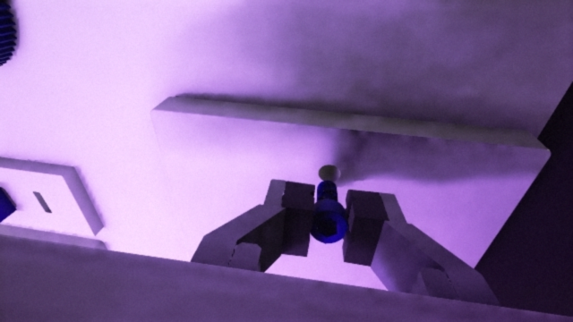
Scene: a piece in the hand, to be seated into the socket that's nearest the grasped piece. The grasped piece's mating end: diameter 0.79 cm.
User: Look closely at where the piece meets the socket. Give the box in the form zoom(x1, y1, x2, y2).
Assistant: zoom(280, 140, 400, 260)
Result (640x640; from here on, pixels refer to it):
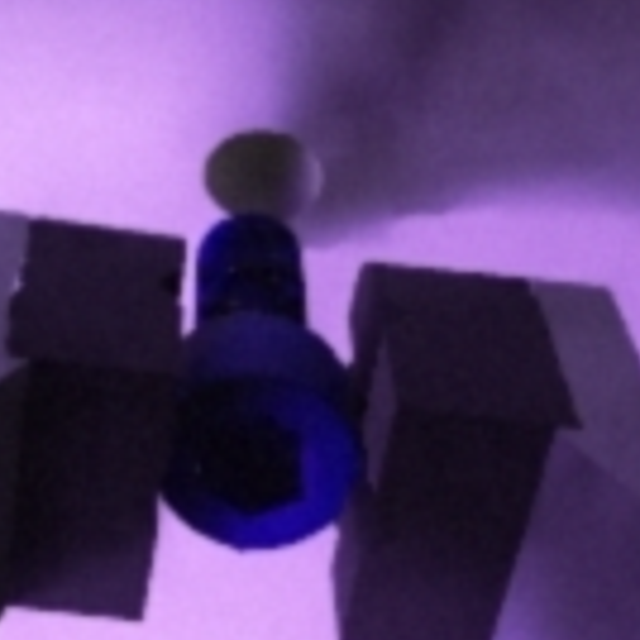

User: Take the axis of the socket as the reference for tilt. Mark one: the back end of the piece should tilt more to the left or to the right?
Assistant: left

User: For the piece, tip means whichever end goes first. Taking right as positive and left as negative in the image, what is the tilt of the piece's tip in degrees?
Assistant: -2.4°

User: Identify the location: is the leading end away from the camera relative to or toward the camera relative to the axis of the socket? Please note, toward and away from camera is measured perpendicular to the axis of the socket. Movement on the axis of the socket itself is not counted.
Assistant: Away

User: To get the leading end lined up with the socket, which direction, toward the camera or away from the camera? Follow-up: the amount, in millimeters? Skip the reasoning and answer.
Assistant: Toward, 3.3 mm

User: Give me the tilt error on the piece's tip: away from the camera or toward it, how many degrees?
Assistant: Away from the camera, 14.1°

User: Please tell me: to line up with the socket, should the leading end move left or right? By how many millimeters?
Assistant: Right, 0.6 mm

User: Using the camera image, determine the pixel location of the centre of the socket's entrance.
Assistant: (262, 178)

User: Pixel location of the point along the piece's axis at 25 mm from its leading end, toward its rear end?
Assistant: (253, 437)

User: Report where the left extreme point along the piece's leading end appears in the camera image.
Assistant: (196, 254)

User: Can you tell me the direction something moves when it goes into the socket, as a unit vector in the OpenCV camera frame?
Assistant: [0.16, -0.57, 0.81]

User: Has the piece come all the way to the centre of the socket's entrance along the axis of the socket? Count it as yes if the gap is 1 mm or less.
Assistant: No

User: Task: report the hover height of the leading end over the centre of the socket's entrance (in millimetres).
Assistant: 5.7 mm

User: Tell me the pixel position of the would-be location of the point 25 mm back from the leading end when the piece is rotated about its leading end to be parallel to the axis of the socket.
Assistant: (231, 512)

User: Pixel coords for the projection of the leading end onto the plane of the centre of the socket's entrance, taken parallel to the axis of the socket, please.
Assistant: (252, 211)
